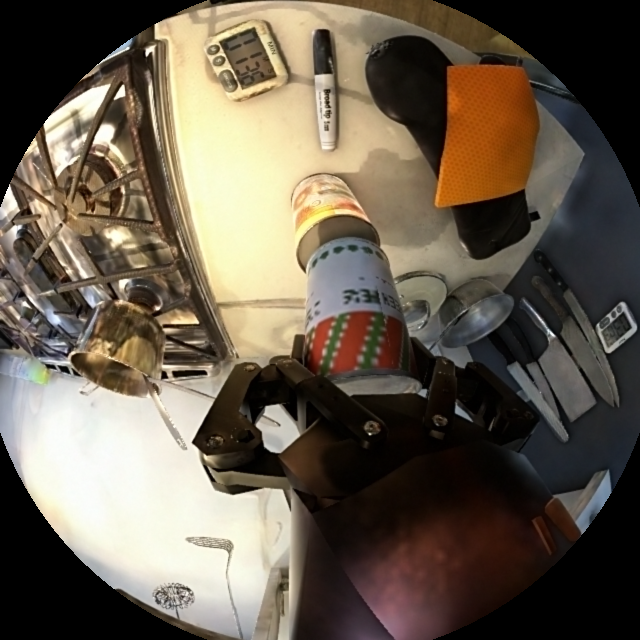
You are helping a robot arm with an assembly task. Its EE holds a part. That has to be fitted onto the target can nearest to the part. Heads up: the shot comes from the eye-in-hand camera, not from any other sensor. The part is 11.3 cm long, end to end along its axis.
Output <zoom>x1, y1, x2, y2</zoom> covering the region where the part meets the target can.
<zoom>200, 130, 480, 410</zoom>
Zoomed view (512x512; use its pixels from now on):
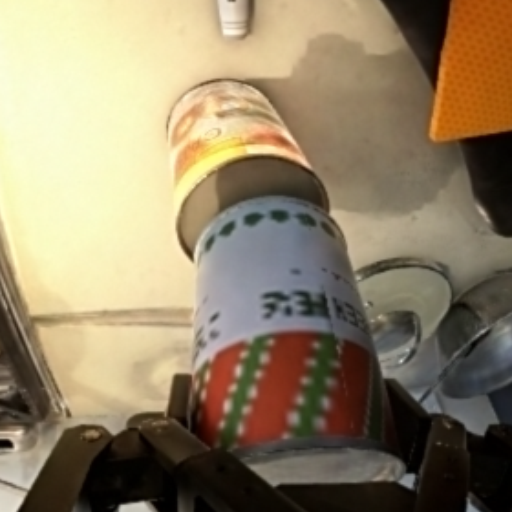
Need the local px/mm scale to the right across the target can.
2.1
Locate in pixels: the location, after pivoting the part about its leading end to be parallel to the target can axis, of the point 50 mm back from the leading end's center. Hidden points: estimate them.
(297, 341)
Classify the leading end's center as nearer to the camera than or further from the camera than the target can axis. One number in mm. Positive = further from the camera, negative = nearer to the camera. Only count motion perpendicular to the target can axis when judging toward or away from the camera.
+16.7
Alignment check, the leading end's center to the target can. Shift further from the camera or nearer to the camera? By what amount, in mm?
nearer, 16.7 mm
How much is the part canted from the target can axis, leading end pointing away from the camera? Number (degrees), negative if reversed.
+3
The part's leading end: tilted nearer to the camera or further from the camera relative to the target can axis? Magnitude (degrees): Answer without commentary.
further, 3°
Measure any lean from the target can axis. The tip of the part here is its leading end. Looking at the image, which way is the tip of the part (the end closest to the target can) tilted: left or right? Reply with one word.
right
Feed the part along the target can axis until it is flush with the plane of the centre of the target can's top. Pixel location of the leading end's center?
(267, 247)
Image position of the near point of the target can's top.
(232, 160)
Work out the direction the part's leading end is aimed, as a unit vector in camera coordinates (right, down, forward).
[0.00, -0.80, 0.60]
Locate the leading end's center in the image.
(271, 259)
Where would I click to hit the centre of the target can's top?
(255, 224)
